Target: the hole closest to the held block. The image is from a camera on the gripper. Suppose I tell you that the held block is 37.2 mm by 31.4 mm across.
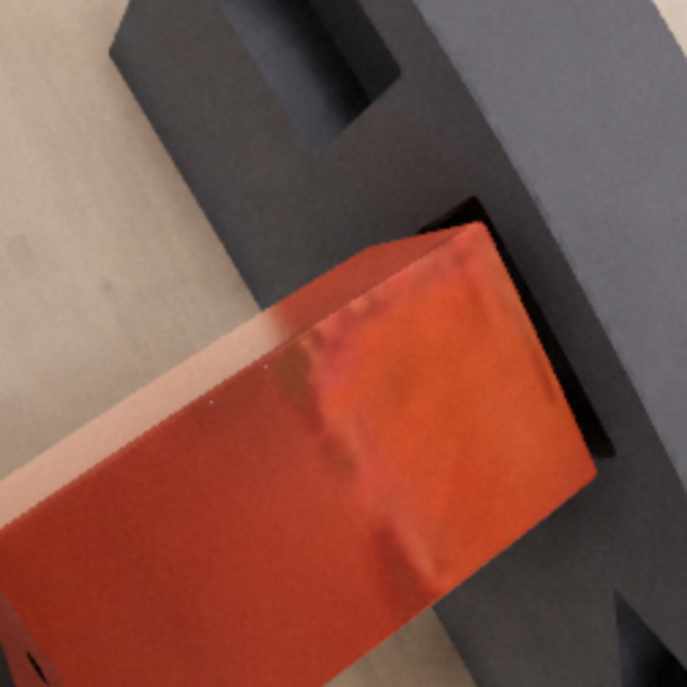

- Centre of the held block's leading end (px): [482, 350]
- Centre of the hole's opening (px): [487, 348]
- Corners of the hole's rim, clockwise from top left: [372, 258], [475, 193], [618, 456], [494, 473]
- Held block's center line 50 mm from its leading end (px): [184, 554]
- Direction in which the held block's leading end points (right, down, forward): [0.80, -0.55, 0.25]
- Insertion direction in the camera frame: [0.80, -0.52, 0.30]
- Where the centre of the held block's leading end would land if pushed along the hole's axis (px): [494, 342]
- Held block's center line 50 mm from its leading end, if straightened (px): [180, 542]
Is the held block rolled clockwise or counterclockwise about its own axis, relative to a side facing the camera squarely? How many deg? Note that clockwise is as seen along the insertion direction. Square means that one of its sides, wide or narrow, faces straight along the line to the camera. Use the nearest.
Clockwise, 17 degrees
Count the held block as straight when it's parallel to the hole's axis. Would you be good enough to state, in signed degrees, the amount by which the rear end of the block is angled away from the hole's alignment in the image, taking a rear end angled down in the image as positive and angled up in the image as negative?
+2°
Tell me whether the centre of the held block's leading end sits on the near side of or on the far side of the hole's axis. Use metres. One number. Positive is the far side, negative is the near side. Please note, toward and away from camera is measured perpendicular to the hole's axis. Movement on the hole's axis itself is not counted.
-0.003
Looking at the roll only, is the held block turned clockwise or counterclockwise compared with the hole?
Clockwise
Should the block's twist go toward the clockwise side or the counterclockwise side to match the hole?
counterclockwise
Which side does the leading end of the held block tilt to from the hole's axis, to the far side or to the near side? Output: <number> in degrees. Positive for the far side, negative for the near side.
-3
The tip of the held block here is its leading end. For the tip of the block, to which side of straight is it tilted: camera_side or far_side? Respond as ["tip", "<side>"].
["tip", "camera_side"]
